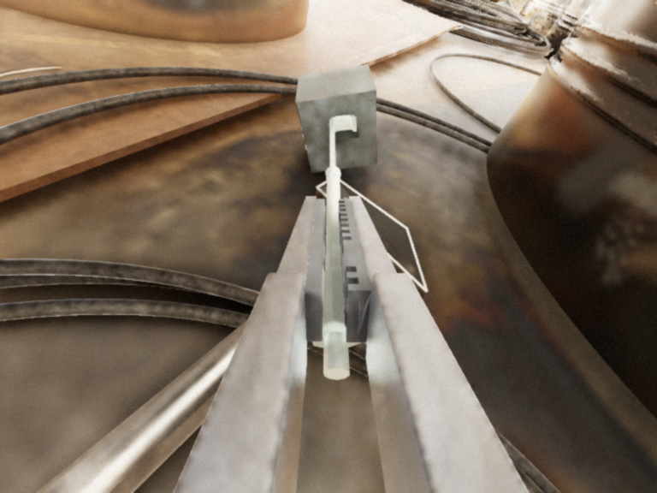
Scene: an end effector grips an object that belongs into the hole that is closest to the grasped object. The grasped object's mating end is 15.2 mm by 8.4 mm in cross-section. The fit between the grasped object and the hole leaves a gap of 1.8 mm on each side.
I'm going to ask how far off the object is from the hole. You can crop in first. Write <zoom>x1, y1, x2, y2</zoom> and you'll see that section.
<zoom>290, 80, 410, 200</zoom>
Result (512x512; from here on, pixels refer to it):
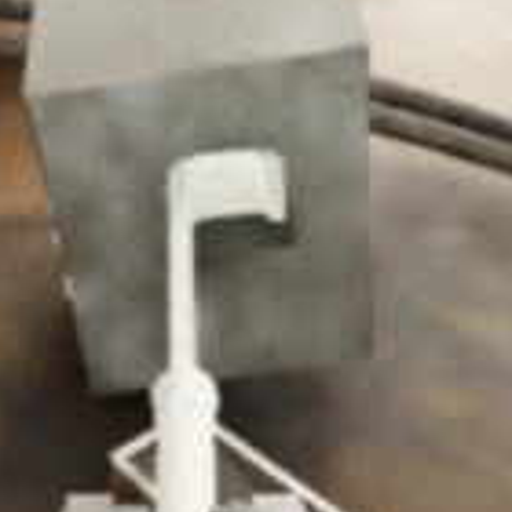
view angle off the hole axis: 27.7 degrees
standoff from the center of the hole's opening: 3 mm
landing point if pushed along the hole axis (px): [225, 172]
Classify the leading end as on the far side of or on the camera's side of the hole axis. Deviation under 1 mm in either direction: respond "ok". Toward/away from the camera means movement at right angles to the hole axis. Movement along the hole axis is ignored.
camera's side
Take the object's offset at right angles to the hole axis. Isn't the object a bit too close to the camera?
Yes
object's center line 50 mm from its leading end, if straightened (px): [249, 392]
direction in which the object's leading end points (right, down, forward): [0.00, -0.66, 0.75]
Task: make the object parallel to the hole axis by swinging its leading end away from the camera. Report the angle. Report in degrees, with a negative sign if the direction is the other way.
-8.4
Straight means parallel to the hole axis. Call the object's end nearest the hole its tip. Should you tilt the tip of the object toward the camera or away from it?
toward
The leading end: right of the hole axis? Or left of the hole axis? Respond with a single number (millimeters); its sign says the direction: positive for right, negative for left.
0
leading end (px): [226, 181]
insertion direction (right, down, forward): [-0.02, -0.76, 0.64]
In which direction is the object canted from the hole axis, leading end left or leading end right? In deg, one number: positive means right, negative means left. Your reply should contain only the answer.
0.1
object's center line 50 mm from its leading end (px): [242, 334]
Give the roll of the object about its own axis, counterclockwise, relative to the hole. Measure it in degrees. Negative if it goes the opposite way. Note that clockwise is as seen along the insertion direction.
-1.0
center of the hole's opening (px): [231, 215]
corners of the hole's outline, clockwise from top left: [161, 185], [293, 166], [298, 244], [172, 262]
